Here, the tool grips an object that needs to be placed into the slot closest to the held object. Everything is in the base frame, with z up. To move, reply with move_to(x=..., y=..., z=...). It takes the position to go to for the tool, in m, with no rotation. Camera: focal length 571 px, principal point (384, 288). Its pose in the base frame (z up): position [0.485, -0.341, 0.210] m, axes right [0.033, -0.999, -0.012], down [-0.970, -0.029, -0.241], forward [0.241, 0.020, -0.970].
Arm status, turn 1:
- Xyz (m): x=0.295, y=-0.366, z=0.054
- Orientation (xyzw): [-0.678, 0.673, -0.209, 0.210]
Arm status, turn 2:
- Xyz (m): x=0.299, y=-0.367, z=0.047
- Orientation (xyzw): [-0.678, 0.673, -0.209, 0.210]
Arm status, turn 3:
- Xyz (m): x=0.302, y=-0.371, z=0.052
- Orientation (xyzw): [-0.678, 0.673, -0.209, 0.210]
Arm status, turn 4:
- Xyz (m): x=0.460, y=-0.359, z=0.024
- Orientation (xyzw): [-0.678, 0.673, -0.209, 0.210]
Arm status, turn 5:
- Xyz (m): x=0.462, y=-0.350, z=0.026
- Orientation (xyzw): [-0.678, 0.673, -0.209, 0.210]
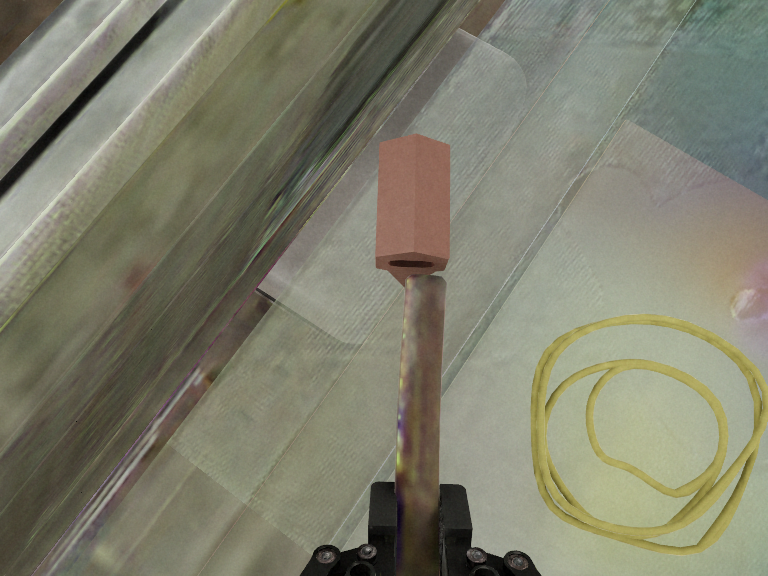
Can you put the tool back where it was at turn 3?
move_to(x=0.302, y=-0.371, z=0.052)
